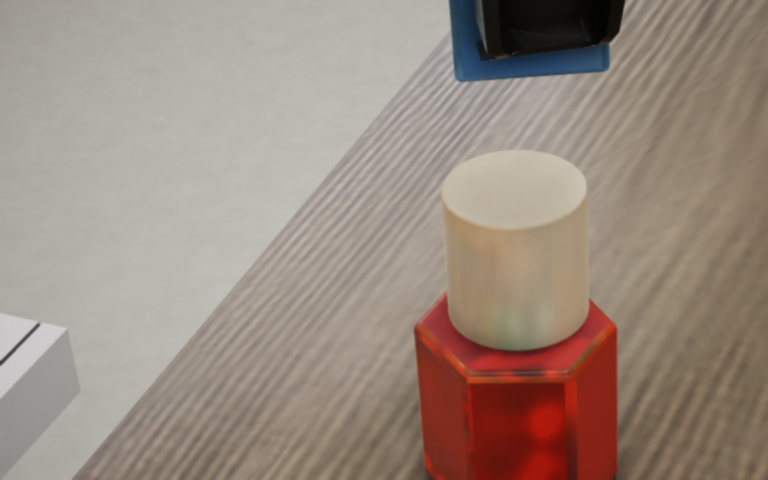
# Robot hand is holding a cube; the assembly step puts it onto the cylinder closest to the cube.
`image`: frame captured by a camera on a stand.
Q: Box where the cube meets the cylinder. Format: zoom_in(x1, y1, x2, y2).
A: zoom_in(408, 20, 768, 380)
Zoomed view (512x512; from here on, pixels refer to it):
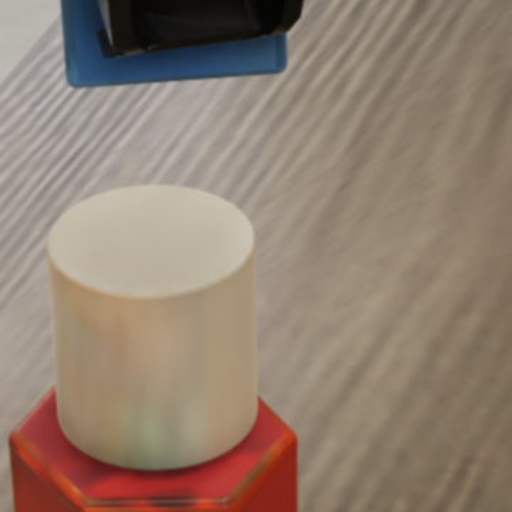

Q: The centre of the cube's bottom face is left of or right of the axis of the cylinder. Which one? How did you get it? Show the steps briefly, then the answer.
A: Leading end at [171, 29], cylinder at [150, 236]
Gap along the axis ≈ 30.5 mm
Pushed straight on, it lands at [178, 224]
Its miss has a component of 28.6 px right
Scale that way ≈ 7.25 px/mm
Offset = 28.6 / 7.25 = 3.9 mm
So: Right

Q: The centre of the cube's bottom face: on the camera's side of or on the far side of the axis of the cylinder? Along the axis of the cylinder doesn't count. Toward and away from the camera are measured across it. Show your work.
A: Leading end at [171, 29], cylinder at [150, 236]
Gap along the axis ≈ 30.5 mm
Pushed straight on, it lands at [178, 224]
Its miss has a component of 11.2 px away from the camera
Scale that way ≈ 3.86 px/mm
Offset = 11.2 / 3.86 = 2.9 mm
So: Far side

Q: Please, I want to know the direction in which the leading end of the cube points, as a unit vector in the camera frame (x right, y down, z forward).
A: [0.09, 0.82, 0.56]

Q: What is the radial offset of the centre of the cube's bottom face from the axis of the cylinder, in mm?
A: 4.9
